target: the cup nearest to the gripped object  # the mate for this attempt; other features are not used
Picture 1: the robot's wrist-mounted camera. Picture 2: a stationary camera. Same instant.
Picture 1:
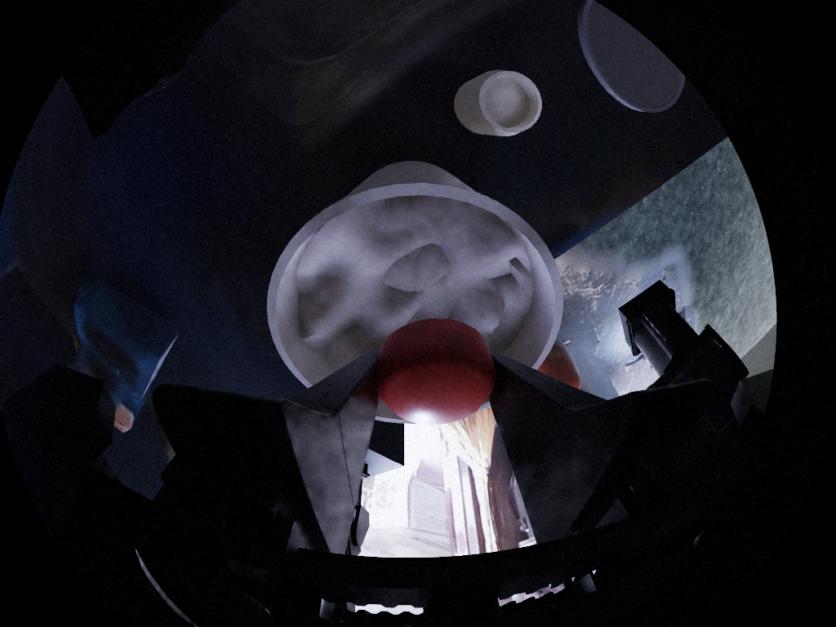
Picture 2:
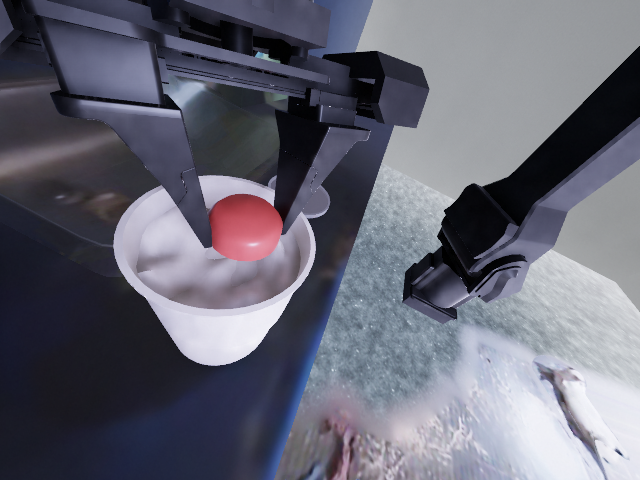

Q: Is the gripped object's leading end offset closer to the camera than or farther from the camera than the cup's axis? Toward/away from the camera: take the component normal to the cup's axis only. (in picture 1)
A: Farther
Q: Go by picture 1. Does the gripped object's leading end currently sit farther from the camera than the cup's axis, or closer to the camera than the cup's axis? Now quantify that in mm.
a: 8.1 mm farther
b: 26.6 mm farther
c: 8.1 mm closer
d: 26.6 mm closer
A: a
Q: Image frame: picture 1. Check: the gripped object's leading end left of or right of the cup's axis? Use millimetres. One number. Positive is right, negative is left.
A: 5.7
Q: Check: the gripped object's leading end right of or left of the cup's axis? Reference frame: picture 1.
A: Right
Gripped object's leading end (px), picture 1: (434, 362)
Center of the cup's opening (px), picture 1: (417, 341)
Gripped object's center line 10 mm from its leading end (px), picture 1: (435, 382)
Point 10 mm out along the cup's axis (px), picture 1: (417, 360)
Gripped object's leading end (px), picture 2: (245, 233)
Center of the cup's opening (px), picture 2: (230, 229)
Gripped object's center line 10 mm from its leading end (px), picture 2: (246, 222)
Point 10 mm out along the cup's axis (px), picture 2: (231, 218)
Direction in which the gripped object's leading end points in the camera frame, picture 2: [-0.32, 0.63, 0.71]
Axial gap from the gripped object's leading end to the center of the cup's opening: 3.6 mm
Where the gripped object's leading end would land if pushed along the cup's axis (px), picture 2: (244, 237)
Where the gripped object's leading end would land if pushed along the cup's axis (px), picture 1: (433, 355)
